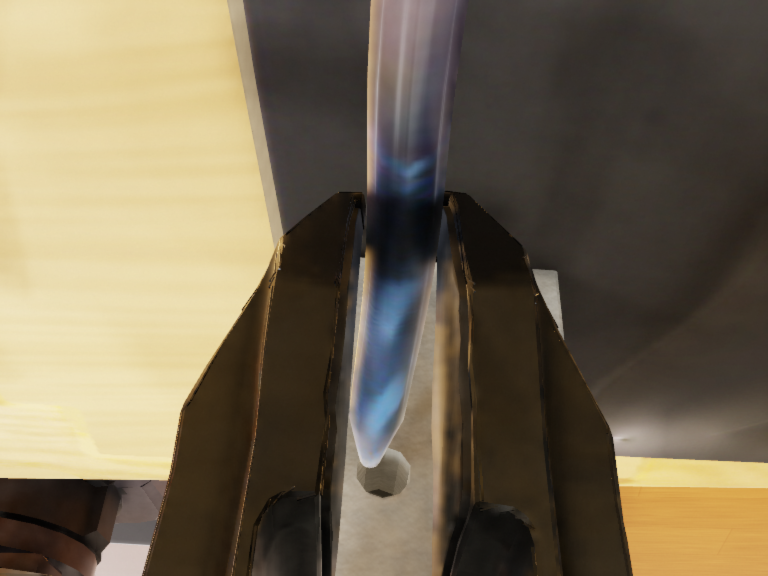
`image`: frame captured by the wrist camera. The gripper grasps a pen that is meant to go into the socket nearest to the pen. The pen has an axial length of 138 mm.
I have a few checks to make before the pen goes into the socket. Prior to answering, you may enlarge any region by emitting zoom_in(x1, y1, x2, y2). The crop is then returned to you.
zoom_in(270, 340, 440, 510)
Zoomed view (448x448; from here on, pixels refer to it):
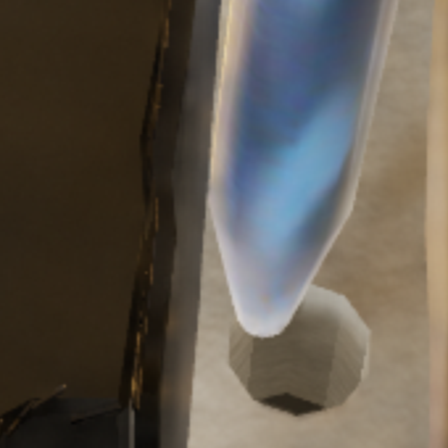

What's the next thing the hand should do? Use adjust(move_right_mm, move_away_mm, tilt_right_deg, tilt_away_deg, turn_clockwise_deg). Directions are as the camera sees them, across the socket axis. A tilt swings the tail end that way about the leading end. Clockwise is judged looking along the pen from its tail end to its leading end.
adjust(2.9, -0.3, 0, 0, 0)
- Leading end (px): (264, 313)
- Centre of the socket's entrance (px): (299, 347)
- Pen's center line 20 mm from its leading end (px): (277, 182)
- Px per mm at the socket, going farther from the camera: 12.3
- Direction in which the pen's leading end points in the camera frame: [-0.06, 0.59, 0.80]
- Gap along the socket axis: 4.3 mm
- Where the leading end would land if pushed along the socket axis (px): (261, 338)
